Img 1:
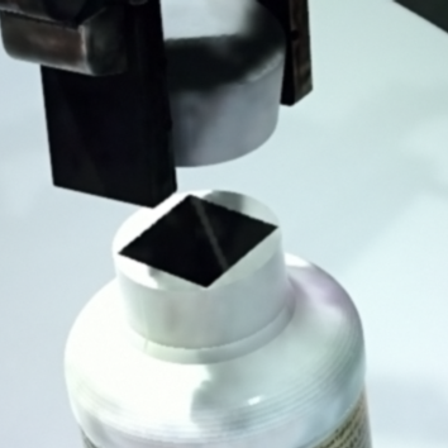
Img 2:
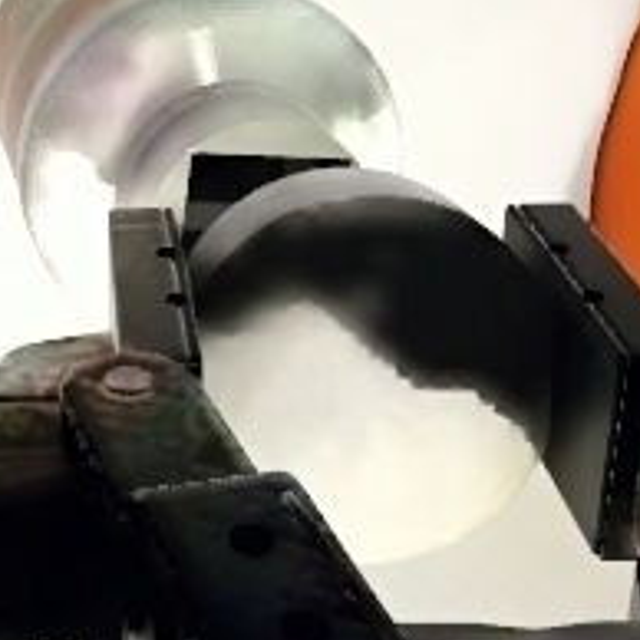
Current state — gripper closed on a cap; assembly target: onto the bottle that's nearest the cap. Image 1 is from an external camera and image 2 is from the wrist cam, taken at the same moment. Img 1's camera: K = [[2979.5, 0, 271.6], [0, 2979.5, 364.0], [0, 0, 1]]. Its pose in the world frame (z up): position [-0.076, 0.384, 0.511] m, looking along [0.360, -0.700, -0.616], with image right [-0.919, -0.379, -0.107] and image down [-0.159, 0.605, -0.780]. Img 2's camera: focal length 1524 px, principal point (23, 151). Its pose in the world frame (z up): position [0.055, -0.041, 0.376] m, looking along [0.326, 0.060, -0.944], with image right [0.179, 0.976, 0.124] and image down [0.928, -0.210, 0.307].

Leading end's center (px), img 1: (166, 106)
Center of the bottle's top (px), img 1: (196, 239)
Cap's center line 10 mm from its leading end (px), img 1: (170, 57)
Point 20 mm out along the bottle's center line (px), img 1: (182, 148)
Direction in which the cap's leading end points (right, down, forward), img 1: [-0.09, 0.80, 0.59]
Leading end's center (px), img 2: (340, 340)
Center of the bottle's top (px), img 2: (261, 235)
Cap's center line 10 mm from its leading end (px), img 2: (358, 368)
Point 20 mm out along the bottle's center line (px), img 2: (308, 297)
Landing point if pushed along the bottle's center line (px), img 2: (268, 245)
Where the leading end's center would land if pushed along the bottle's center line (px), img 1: (187, 240)
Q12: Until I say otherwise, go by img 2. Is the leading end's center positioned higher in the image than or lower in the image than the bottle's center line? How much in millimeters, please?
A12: 1 mm lower
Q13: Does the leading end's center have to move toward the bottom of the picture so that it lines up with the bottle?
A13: No
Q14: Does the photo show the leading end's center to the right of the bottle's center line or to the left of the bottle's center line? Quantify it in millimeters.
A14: 1 mm right
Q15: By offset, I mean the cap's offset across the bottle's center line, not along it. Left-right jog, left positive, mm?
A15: 1 mm
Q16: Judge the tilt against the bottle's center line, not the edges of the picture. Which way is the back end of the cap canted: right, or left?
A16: It's canted left.
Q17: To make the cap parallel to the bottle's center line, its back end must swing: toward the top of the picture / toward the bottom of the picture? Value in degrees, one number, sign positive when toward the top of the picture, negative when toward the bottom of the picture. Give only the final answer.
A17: -8.6
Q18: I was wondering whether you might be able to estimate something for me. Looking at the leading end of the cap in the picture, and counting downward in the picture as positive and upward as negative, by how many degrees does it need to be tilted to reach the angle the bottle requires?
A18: -8.6°
